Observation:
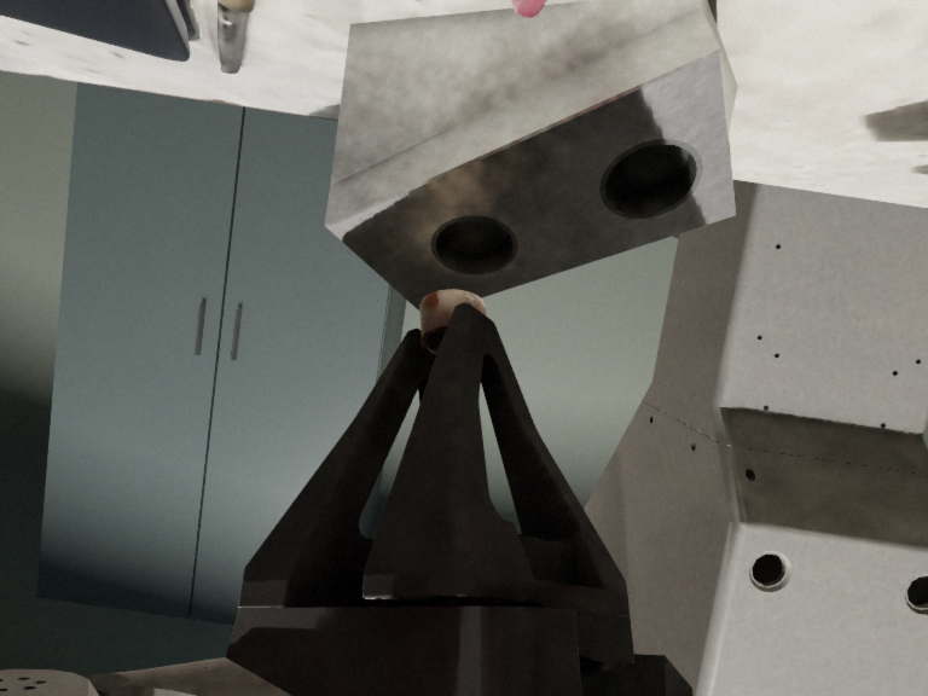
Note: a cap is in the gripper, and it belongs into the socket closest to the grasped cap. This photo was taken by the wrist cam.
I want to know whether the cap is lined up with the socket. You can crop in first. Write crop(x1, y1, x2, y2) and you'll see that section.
crop(360, 160, 580, 380)
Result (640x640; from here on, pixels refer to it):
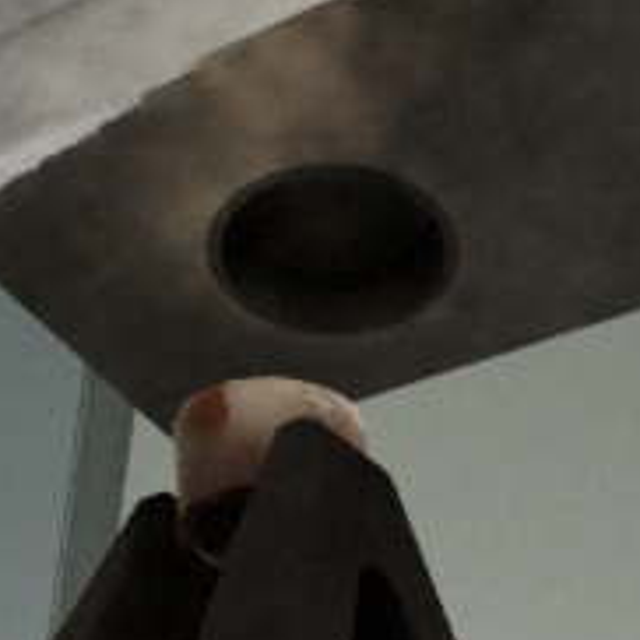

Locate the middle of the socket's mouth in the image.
(333, 255)

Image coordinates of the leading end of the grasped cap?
(269, 426)

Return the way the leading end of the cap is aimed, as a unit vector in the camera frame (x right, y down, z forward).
[-0.04, -0.90, 0.43]

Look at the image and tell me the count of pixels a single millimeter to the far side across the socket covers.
6.3

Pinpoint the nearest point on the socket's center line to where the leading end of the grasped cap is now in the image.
(340, 400)

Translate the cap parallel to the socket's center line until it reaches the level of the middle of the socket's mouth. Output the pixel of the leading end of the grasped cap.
(267, 283)

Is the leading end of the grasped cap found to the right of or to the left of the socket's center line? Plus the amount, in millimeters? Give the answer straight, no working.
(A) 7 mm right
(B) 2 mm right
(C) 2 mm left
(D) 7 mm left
D

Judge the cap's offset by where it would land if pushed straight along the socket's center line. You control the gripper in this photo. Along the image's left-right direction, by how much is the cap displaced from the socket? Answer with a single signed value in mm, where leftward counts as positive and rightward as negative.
+7 mm

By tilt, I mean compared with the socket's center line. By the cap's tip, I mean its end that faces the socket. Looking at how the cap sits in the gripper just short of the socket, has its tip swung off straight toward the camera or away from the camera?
Its tip has swung 3.9° toward the camera.

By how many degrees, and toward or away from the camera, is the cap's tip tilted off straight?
3.9 degrees, toward the camera.

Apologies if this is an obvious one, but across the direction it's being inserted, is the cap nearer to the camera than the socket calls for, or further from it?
further

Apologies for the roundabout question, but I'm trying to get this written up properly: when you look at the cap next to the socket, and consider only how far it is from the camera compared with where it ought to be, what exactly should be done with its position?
Move it closer to the camera
